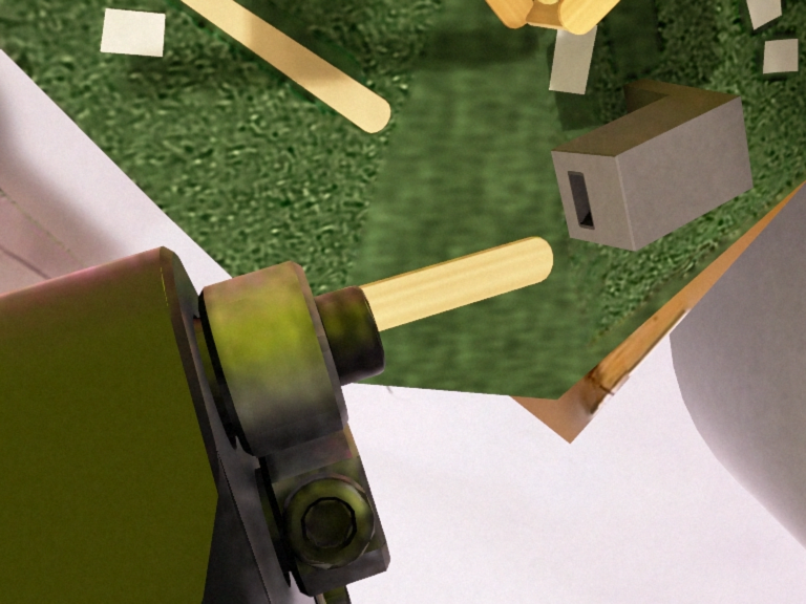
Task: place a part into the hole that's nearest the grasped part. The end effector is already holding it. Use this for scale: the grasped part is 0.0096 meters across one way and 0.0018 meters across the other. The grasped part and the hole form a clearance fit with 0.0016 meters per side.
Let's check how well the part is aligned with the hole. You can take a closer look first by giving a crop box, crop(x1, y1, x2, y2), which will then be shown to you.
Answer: crop(390, 70, 770, 450)
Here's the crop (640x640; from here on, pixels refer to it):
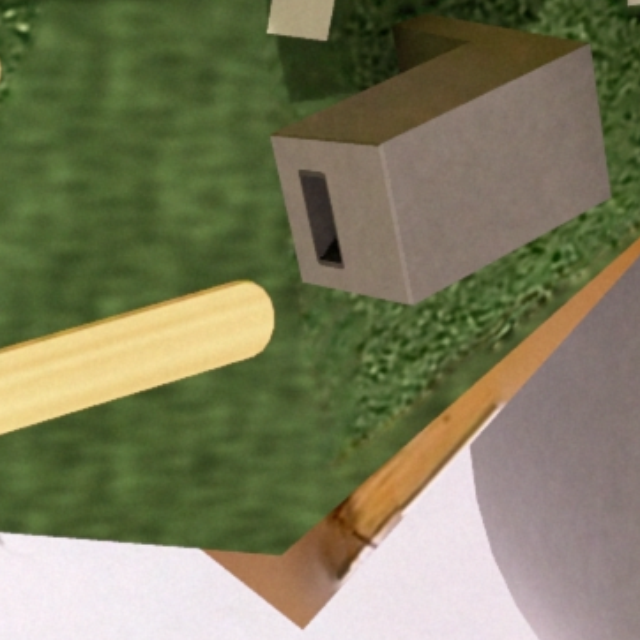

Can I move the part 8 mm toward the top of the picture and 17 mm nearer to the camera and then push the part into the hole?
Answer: Not yet. That move goes the wrong way. Tilt the part's tail end 10 degrees toward the bottom of the picture and 3 degrees nearer to the camera, pivoting on its leading end. Shift the part 8 mm toward the top of the picture and 17 mm further from the camera. Then slide it straight in.
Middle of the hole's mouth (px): [321, 219]
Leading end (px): [271, 310]
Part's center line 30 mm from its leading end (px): [54, 375]
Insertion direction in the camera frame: [0.82, -0.41, 0.39]

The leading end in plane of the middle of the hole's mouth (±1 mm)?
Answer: No
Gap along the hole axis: 25 mm
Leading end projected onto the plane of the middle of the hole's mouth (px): [416, 235]
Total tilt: 10 degrees
